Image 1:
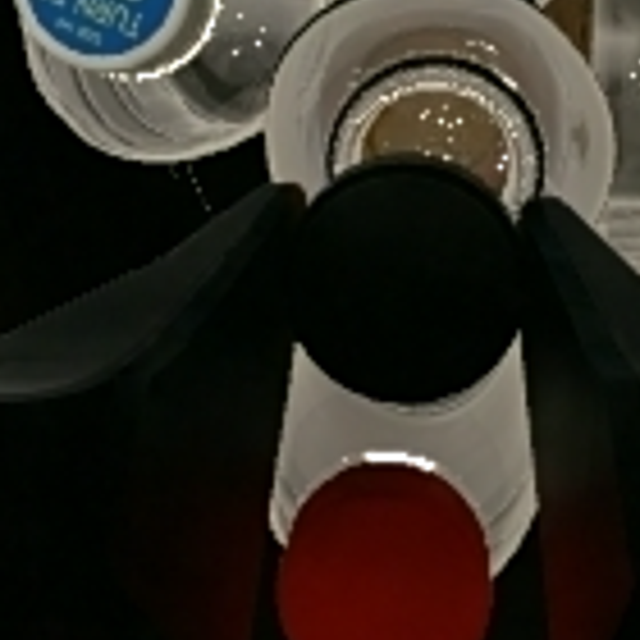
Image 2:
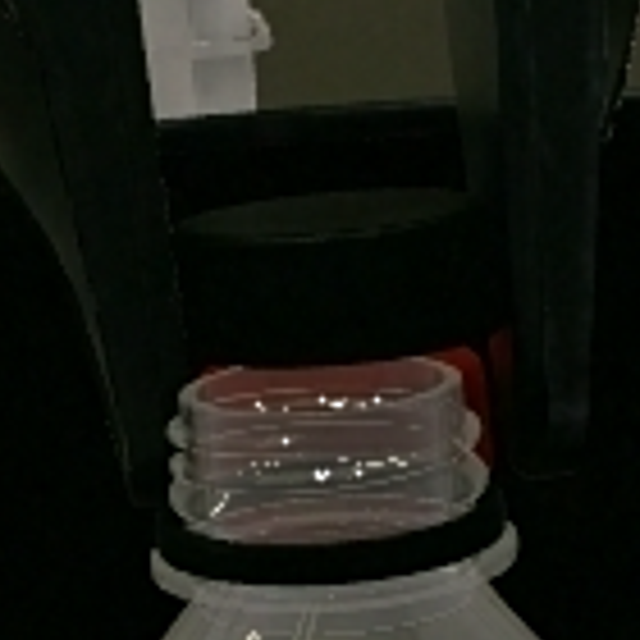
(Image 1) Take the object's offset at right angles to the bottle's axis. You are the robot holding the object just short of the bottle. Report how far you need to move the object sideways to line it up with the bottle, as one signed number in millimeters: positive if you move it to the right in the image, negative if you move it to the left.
+3 mm

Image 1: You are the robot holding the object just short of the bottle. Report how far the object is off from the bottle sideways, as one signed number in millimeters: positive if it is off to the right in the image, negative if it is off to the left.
-3 mm

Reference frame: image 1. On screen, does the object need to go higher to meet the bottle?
Yes

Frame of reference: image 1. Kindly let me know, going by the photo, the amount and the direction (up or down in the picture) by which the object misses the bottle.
Down, 12 mm

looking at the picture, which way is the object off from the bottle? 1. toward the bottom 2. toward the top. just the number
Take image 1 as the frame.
1

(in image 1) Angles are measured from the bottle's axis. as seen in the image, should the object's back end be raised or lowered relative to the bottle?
it should be raised.
